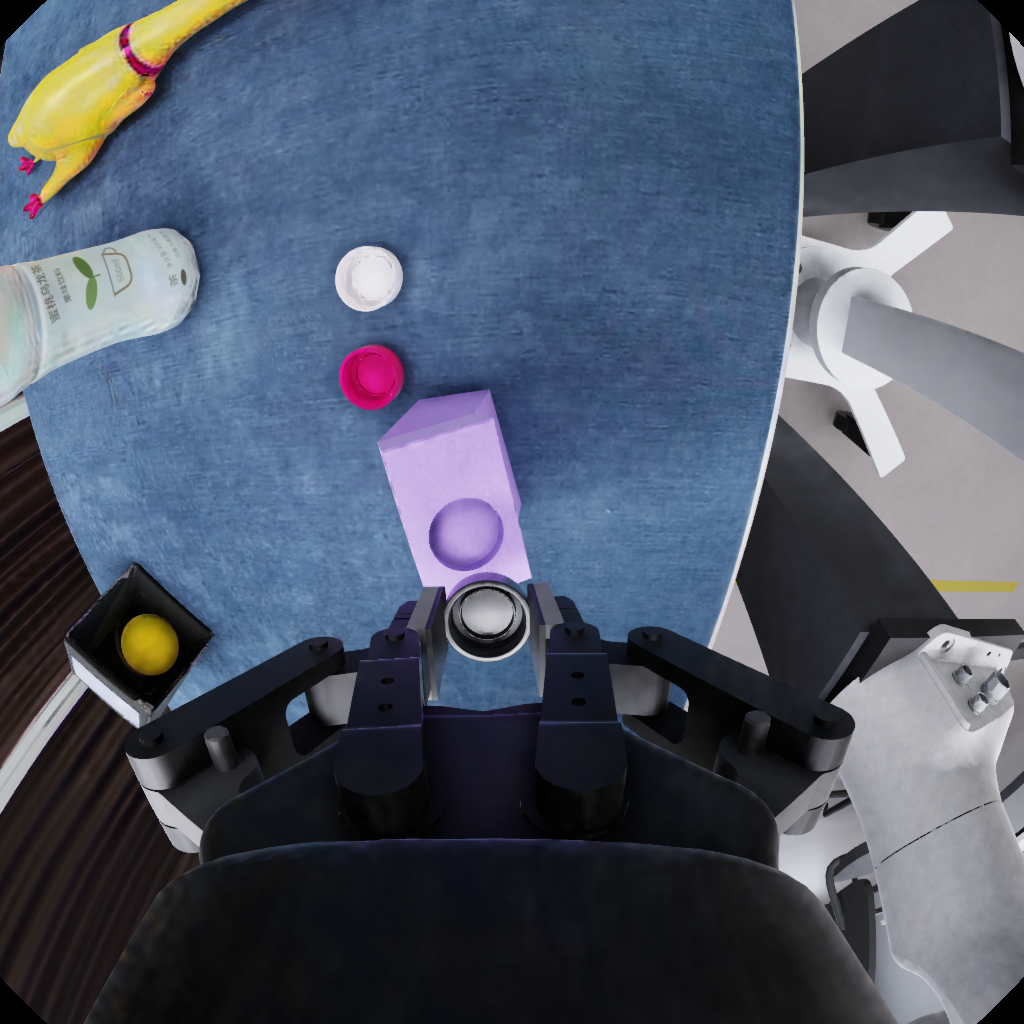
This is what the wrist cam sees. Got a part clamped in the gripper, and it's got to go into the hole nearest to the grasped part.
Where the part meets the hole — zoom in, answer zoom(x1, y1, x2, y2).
zoom(360, 450, 620, 710)
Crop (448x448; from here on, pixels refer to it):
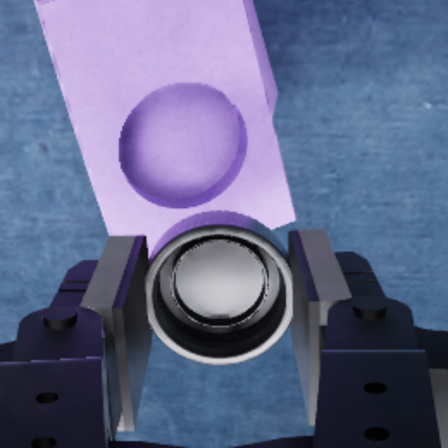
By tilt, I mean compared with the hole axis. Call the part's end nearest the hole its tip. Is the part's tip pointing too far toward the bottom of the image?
Yes
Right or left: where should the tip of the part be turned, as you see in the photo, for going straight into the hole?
left
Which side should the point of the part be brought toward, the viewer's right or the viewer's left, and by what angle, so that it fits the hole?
The viewer's left, 16°
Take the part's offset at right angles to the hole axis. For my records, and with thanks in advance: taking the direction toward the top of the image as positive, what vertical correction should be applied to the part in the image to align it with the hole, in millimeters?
+18 mm
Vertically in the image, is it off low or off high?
Low
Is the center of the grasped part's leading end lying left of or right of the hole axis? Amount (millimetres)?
Left, 1 mm
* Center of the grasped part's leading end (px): [219, 277]
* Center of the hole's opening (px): [184, 146]
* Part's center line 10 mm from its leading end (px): [219, 297]
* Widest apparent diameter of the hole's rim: 132 px
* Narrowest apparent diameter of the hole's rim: 122 px
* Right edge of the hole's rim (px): [247, 140]
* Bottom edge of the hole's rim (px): [186, 208]
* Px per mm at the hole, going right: 4.4
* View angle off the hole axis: 22°
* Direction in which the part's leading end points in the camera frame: [-0.05, -0.18, 0.98]
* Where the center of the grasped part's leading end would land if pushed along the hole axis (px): [184, 220]
